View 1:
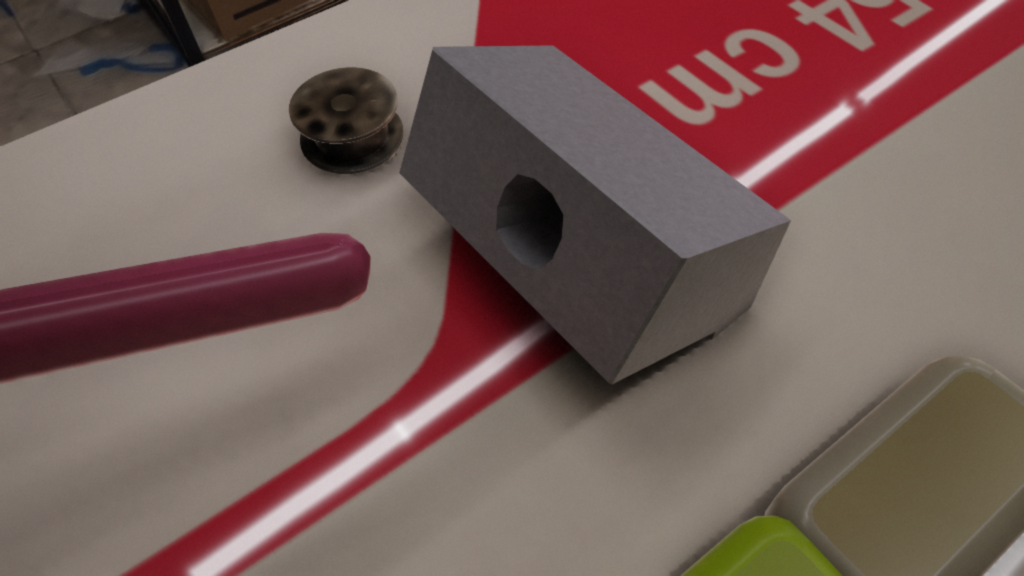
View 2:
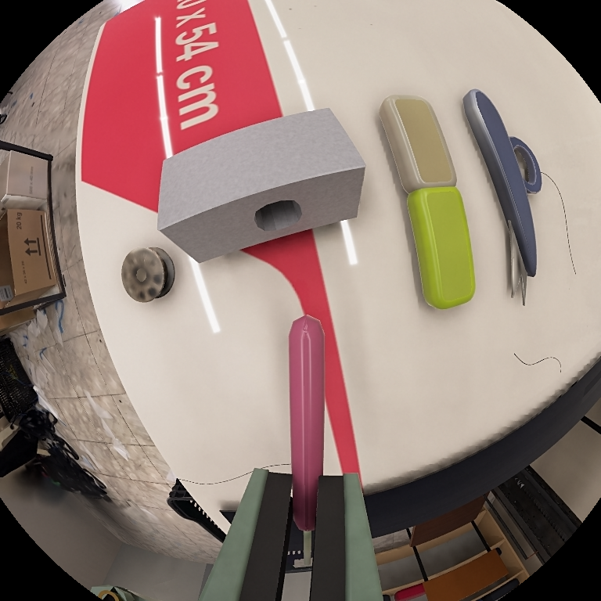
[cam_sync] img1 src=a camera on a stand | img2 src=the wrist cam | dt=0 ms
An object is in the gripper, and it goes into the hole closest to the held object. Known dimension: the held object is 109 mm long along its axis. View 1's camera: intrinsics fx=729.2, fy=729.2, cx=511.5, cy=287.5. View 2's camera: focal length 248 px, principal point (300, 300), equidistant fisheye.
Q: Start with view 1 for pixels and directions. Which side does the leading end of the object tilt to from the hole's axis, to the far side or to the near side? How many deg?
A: 19° to the near side

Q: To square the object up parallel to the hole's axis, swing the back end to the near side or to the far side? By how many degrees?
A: 19° to the near side

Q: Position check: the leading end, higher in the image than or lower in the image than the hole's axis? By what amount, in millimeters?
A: 0.4 mm lower

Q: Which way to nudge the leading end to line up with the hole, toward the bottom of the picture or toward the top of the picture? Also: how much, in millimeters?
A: 0.4 mm up
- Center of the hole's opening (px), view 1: (528, 222)
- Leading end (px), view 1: (370, 263)
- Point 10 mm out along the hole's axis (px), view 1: (486, 232)
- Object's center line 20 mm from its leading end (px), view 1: (223, 292)
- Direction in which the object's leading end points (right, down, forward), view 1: [0.90, -0.21, 0.39]
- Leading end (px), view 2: (306, 314)
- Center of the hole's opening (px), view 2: (278, 216)
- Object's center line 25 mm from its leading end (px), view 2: (307, 401)
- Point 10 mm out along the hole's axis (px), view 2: (285, 242)
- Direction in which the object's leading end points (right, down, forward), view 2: [-0.01, -1.00, 0.04]
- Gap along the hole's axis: 33.2 mm
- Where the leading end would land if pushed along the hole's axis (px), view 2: (280, 216)
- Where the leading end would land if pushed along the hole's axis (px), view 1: (529, 224)
